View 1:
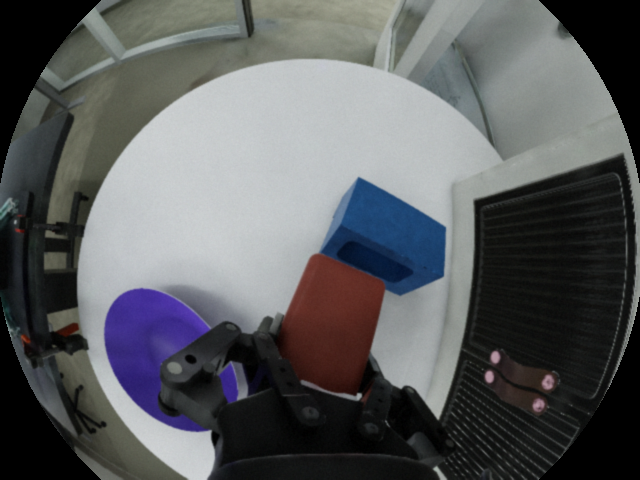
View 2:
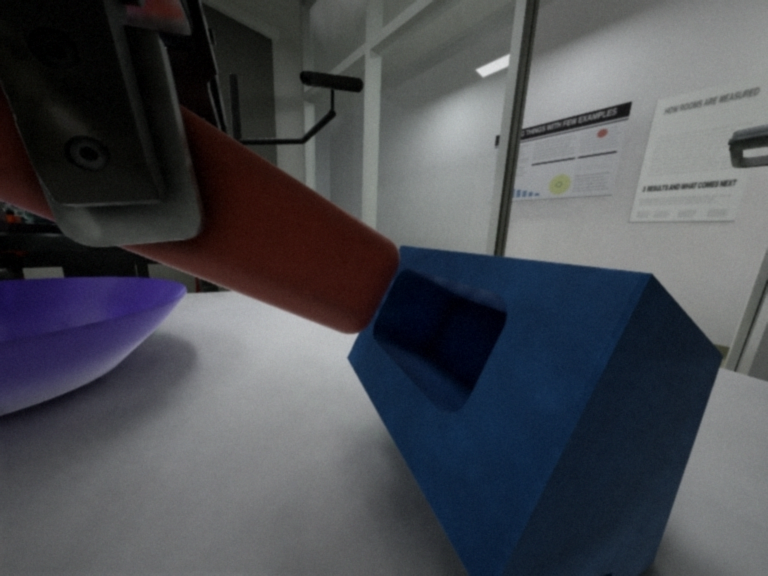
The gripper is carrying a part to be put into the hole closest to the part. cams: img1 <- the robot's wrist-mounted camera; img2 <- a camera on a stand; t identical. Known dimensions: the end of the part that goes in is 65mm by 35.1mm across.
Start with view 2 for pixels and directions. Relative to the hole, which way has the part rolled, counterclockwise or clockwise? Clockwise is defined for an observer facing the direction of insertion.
counterclockwise

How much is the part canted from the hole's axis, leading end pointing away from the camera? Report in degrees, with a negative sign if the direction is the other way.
0

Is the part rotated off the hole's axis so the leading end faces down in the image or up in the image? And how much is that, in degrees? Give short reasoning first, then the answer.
Leading end at (359, 283)
50 mm back along its center line: (239, 222)
If it were straight, that would be at (236, 227)
The difference has a component of 6.1 px up in the image
At about 2.88 px/mm, that's 6.1 / 2.88 = 2.1 mm
Its rear end leans asin(2.1 / 50) = 2° that way, so its leading end points down in the image
Answer: 2° down

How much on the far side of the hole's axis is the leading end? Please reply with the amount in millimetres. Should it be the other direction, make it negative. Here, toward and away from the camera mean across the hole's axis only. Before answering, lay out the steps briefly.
View 2: leading end at (359, 283), hole at (419, 321)
View 1: leading end at (346, 271), hole at (374, 264)
Let g be the gap along the axis, d the offset away from view 2's camera, and s the offset downward in view 2
s ≈ -4.3 mm
In view 2 it looks 30.0 mm out along the axis: 0.81 g + 0.59 d + 0.02 s = 30.0
In view 1 it looks -20.9 mm across the axis (right is positive): -0.95 d - 0.31 s = -20.9
Solving: g = 20.1 mm, d = 23.4 mm
Answer: 23.4

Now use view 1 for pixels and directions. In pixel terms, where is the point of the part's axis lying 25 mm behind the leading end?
(337, 299)

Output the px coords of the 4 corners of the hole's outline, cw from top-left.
(349, 238), (417, 272), (393, 284), (333, 256)

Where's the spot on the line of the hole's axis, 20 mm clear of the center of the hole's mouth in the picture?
(369, 284)

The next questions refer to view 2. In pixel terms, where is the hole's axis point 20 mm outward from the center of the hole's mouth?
(376, 303)

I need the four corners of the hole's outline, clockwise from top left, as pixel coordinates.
(401, 266), (517, 298), (454, 427), (369, 333)

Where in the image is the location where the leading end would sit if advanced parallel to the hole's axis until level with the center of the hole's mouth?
(396, 300)

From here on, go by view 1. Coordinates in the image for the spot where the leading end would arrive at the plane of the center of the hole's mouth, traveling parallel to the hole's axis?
(352, 251)
